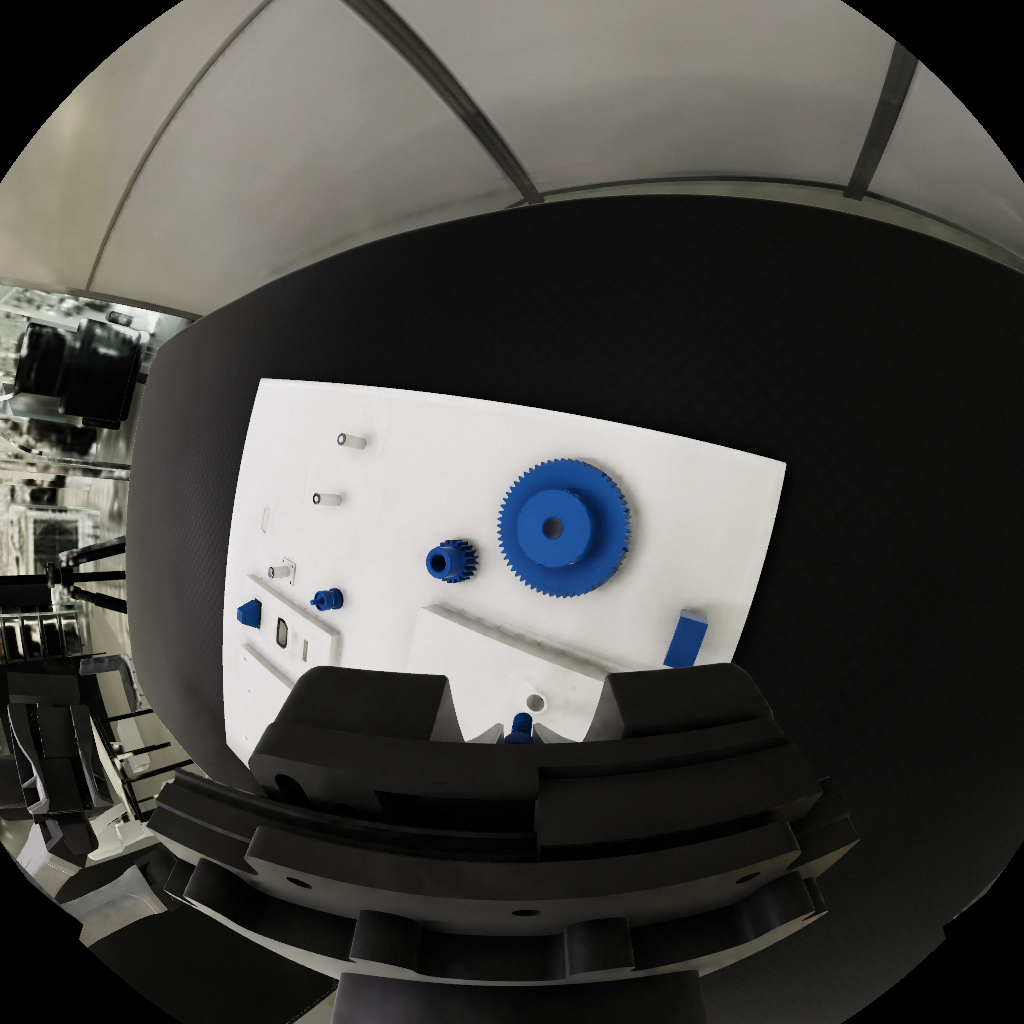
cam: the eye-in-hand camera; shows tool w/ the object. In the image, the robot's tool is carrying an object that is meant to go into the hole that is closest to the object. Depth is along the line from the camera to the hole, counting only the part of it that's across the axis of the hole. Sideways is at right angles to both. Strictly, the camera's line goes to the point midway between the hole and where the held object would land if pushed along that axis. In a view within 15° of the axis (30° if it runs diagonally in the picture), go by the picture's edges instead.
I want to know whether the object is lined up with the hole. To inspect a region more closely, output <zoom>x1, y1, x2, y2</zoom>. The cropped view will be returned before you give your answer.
<zoom>480, 660, 580, 760</zoom>
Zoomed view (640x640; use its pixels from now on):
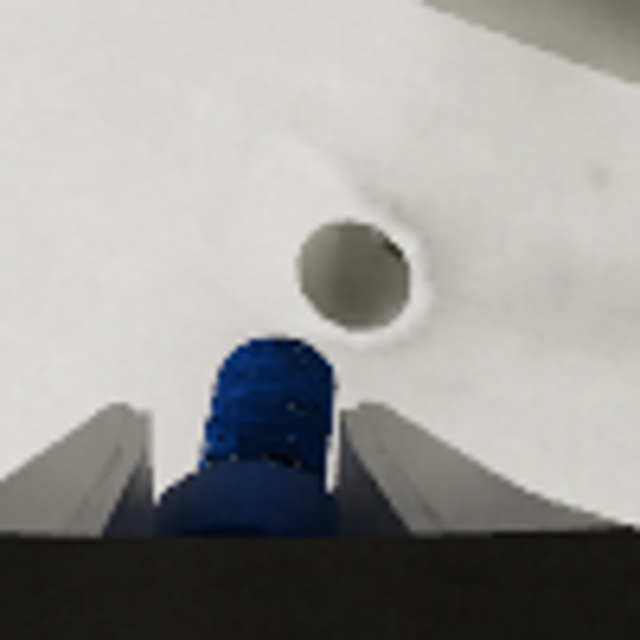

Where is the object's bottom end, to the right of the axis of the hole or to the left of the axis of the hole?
right

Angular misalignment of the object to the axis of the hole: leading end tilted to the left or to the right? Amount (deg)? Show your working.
Leading end at [276, 382]
10 mm back along its center line: [264, 457]
If it were straight, that would be at [215, 442]
The difference has a component of 45.1 px to the right
At about 15.45 px/mm, that's 45.1 / 15.45 = 2.9 mm
Its rear end leans asin(2.9 / 10) = 17° that way, so its leading end points to the left
So: 17° left

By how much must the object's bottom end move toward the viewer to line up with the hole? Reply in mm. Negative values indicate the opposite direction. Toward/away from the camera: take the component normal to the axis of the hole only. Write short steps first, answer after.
Leading end at [276, 382], hole at [353, 276]
Gap along the axis ≈ 18.9 mm
Pushed straight in, it lands at [377, 280]
Its miss has a component of 13.6 px toward the viewer
Scale that way ≈ 11.61 px/mm
Offset = 13.6 / 11.61 = 1.2 mm
So: -1.2

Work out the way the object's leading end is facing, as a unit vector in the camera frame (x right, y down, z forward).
[0.10, -0.03, 0.99]
